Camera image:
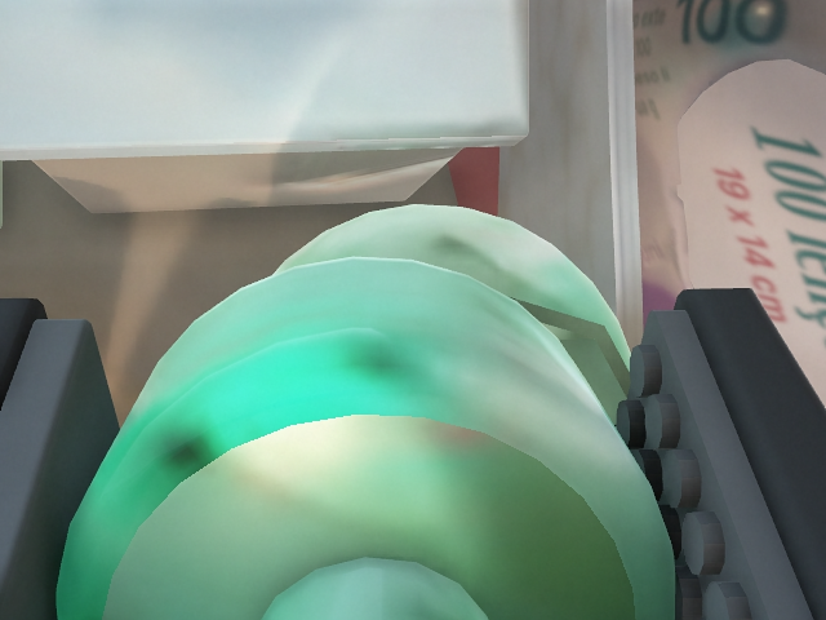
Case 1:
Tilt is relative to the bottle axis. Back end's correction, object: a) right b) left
a
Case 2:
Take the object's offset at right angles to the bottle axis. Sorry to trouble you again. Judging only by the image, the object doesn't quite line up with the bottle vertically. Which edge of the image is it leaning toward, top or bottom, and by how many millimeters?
Bottom, 0.7 mm
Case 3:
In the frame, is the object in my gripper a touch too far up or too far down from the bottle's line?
down
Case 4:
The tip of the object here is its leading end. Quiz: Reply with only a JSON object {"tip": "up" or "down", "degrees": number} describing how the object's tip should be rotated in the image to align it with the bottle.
{"tip": "down", "degrees": 20}
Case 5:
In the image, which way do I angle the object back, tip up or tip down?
Tip down
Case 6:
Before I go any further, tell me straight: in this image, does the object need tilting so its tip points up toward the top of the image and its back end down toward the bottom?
No
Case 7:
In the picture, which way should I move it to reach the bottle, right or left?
right
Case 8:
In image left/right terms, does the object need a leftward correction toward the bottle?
No
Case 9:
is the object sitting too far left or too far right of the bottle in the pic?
too far left
